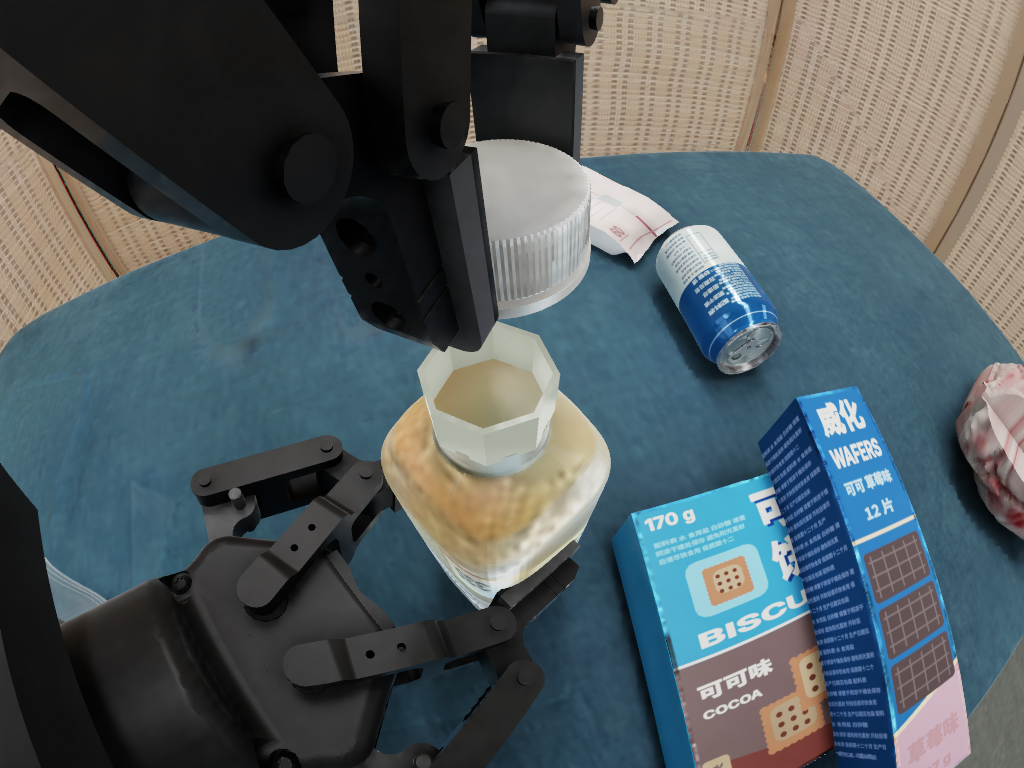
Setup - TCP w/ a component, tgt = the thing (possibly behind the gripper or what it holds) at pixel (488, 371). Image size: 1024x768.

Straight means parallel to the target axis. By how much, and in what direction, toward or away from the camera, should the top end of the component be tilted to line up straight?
4° away from the camera
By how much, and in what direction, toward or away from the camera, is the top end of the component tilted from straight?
4° toward the camera
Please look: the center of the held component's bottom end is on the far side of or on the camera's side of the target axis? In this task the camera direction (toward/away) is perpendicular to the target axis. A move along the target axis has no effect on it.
far side
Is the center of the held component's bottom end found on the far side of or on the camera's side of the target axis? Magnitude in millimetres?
15.4 mm to the far side
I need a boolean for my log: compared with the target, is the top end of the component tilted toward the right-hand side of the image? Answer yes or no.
no
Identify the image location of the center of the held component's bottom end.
(500, 252)
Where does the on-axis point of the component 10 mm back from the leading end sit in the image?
(496, 214)
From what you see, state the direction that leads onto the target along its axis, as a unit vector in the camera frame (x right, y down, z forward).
[0.00, 0.59, 0.81]
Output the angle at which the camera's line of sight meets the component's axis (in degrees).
48
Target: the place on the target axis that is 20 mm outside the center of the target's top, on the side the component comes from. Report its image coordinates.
(483, 304)
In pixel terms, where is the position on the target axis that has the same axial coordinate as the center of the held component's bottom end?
(483, 303)
